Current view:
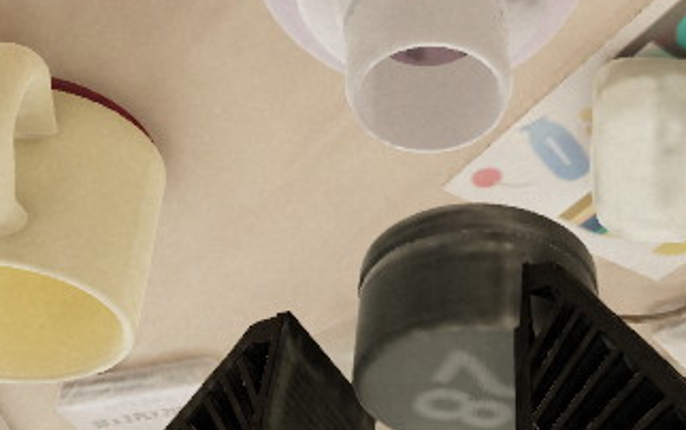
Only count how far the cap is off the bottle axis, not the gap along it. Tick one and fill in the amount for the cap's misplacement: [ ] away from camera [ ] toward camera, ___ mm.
Away from camera, 2.2 mm
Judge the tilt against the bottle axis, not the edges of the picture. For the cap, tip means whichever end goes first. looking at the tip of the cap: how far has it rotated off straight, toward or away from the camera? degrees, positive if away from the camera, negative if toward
+4°
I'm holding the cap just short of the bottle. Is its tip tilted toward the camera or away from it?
Away from the camera.
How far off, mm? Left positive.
-5.3 mm
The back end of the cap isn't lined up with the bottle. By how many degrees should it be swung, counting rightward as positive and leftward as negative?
+5°
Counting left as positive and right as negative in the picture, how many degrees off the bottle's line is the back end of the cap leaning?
5°
